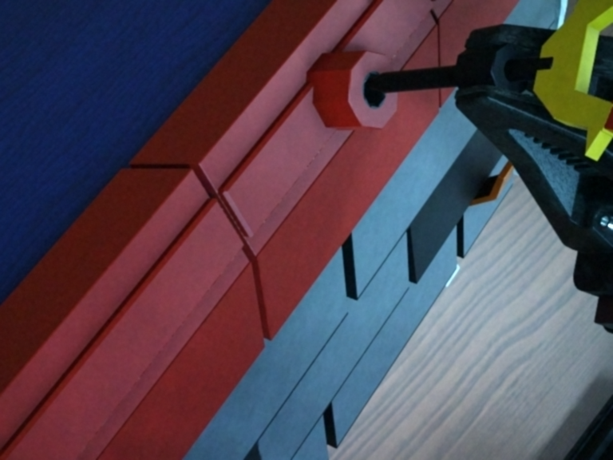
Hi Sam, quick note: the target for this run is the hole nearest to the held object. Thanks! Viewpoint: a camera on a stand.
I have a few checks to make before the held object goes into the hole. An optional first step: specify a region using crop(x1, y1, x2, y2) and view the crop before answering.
crop(320, 10, 470, 160)
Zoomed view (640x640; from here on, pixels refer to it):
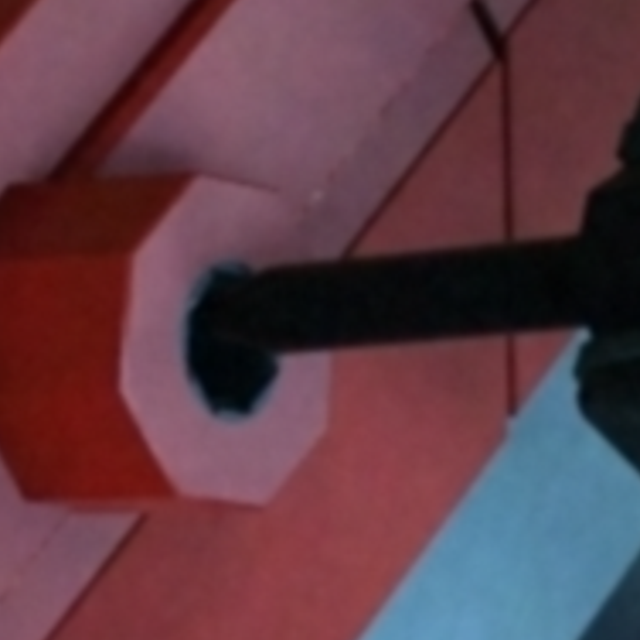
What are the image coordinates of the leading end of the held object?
[217, 316]
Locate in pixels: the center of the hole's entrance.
[231, 342]
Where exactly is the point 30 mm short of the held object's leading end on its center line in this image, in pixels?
[536, 285]
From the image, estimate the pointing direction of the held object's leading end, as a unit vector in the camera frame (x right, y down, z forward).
[-0.64, -0.01, 0.77]
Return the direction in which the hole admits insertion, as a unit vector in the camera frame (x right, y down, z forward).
[-0.74, -0.03, 0.67]
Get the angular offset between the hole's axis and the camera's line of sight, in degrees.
51°
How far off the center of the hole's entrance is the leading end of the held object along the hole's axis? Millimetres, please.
2.3 mm
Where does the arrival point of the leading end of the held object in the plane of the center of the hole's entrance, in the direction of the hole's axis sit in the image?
[192, 317]
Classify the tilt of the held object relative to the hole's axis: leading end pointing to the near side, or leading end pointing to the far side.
Far side
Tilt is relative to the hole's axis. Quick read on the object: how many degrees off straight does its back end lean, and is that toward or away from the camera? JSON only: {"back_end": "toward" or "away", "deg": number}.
{"back_end": "toward", "deg": 8}
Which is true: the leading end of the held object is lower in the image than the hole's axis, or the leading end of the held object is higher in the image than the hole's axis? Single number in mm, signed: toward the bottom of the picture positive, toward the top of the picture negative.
-1.8
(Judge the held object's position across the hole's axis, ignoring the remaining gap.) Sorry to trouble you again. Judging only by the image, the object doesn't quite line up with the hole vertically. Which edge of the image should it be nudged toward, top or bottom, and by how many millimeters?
Bottom, 1.8 mm
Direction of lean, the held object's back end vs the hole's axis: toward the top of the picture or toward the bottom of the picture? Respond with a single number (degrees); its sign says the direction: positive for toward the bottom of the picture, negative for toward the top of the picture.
-2
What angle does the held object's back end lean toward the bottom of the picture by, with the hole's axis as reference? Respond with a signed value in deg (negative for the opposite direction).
-2
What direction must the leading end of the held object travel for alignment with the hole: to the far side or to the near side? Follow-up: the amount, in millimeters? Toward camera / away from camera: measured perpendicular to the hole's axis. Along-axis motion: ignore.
Far side, 4.1 mm
